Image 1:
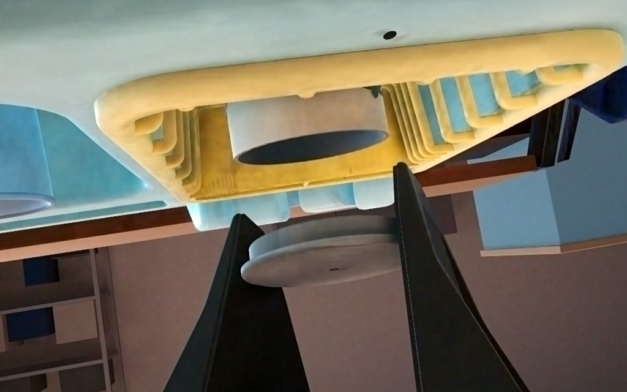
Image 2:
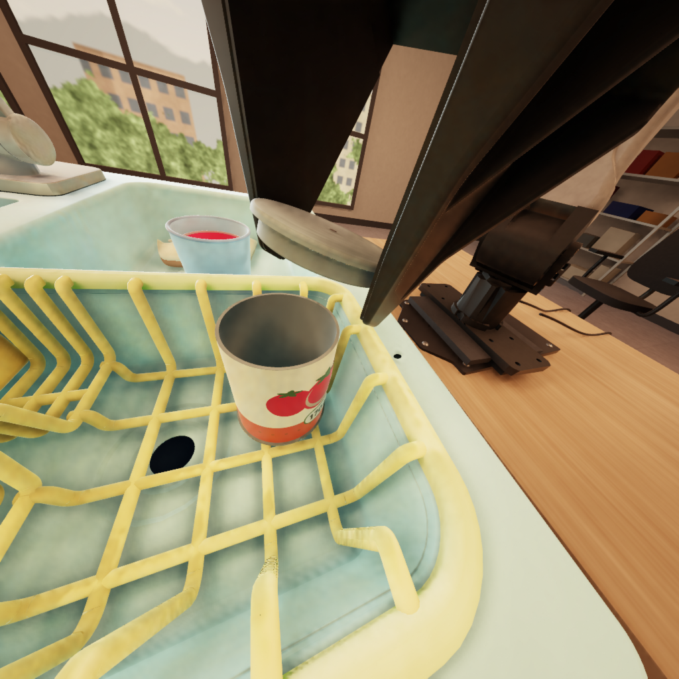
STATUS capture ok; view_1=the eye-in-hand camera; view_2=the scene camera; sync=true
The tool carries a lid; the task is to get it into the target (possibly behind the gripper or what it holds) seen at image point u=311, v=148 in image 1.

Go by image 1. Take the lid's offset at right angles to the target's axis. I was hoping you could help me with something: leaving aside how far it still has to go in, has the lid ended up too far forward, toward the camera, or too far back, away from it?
forward
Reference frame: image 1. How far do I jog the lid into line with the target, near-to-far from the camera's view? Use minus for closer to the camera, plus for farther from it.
+13.6 mm
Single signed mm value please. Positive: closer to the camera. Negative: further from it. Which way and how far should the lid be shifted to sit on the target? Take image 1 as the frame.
-13.6
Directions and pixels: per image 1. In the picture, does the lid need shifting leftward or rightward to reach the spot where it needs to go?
It needs shifting leftward.
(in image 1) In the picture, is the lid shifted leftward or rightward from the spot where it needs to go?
It's shifted rightward.
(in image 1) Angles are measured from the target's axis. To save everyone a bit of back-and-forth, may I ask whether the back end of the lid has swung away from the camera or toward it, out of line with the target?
Toward
